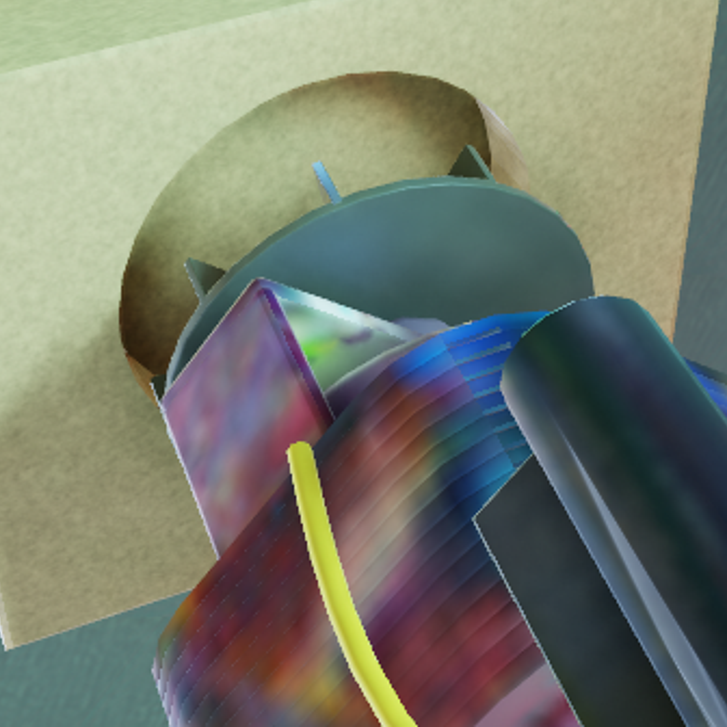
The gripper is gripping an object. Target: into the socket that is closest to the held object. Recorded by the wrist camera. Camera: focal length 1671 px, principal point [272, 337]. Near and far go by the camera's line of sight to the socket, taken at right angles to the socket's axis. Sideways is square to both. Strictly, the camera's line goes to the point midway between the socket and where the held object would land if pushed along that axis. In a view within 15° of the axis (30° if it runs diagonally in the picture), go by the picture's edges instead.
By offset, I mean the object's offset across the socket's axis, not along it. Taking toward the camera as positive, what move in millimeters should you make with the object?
6 mm
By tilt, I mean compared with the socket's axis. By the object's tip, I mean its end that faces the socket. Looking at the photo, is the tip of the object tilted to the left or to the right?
To the right.
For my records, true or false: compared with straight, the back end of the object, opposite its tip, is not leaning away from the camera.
False
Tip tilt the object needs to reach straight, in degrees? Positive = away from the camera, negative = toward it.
+3°
